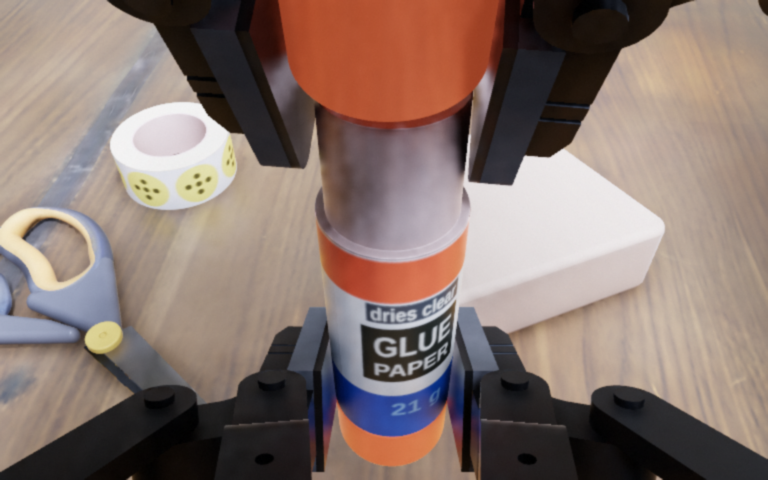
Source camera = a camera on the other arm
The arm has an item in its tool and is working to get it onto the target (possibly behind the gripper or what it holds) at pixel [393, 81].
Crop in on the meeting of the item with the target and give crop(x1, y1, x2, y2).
crop(250, 0, 550, 300)
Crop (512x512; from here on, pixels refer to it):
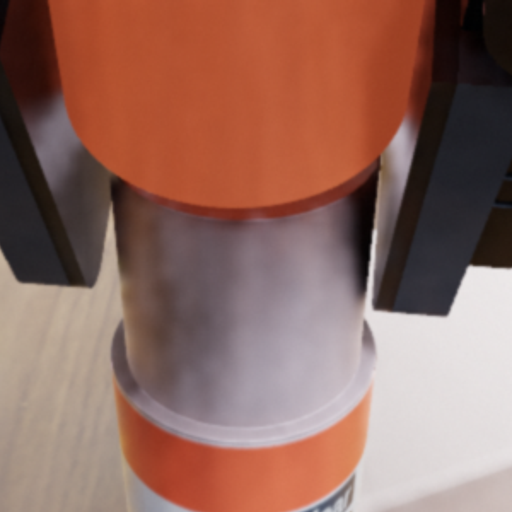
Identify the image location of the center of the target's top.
(244, 139)
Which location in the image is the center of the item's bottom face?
(236, 80)
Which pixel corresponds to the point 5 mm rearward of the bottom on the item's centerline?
(236, 28)
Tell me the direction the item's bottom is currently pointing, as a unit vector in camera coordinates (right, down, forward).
[0.00, 0.53, 0.85]
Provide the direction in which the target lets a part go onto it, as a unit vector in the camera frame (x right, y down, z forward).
[0.01, 0.70, 0.71]
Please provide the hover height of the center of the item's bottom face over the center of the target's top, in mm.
7.9
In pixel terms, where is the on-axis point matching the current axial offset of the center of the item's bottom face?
(244, 53)
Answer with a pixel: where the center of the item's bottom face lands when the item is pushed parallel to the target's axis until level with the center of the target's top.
(236, 167)
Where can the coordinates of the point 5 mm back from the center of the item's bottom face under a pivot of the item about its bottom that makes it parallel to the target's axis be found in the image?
(236, 19)
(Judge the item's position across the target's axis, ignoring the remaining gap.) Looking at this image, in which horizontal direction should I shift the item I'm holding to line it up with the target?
To the right.
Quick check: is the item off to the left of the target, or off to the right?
It's off to the left.
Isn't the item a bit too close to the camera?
Yes
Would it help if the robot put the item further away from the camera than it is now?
Yes
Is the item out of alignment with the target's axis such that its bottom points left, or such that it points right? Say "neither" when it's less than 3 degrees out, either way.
neither
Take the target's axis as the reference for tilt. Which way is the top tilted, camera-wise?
Toward the camera.
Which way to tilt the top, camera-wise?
Away from the camera.
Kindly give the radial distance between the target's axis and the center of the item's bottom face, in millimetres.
4.5
